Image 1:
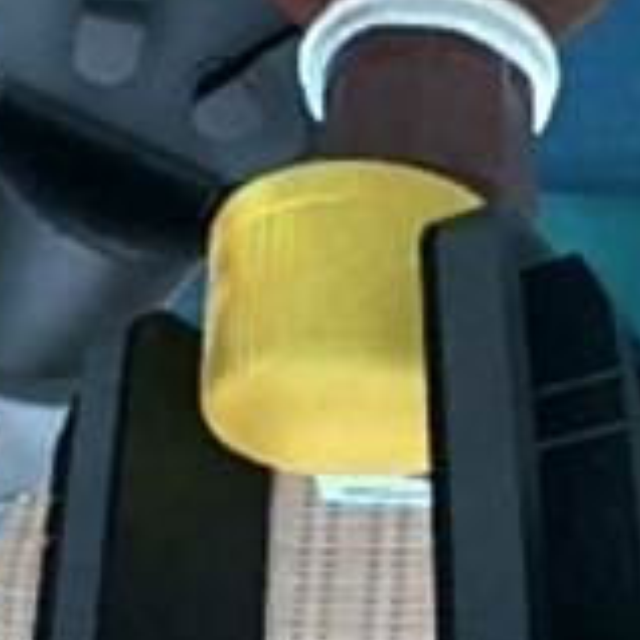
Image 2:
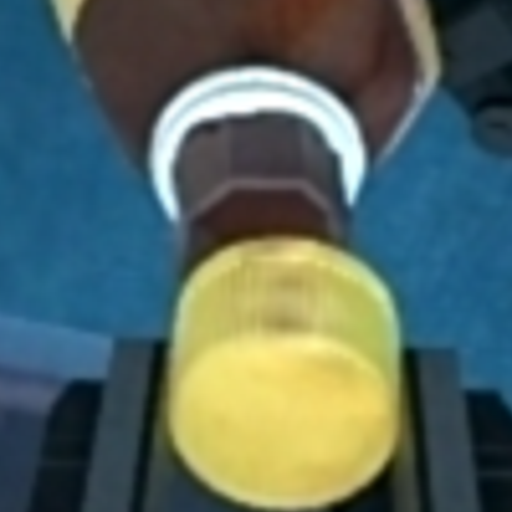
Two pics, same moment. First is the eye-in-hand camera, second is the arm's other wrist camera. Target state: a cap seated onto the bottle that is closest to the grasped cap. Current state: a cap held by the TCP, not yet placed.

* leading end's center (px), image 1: (360, 244)
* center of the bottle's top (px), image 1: (422, 220)
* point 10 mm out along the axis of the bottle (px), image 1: (417, 302)
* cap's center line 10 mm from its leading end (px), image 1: (361, 333)
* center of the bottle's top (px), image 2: (263, 249)
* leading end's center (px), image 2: (283, 329)
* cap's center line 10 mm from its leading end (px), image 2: (281, 379)
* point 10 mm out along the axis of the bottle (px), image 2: (267, 298)
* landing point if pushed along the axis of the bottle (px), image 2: (280, 295)
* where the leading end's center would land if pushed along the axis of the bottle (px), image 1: (365, 187)
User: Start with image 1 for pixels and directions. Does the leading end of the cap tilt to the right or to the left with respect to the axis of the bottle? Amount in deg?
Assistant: 4.9 degrees left
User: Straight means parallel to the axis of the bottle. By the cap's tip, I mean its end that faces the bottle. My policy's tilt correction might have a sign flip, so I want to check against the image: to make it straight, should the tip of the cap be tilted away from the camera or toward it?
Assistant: The tip should be tilted toward the camera.
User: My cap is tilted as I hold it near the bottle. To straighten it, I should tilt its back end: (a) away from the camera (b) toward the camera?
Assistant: a
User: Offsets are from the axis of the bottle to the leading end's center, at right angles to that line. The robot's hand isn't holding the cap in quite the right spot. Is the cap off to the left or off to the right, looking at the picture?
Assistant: It's off to the left.
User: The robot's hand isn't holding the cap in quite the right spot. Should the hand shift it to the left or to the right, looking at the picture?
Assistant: It should shift it to the right.
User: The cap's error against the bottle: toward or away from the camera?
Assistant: Toward
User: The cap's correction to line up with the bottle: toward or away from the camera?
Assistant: Away
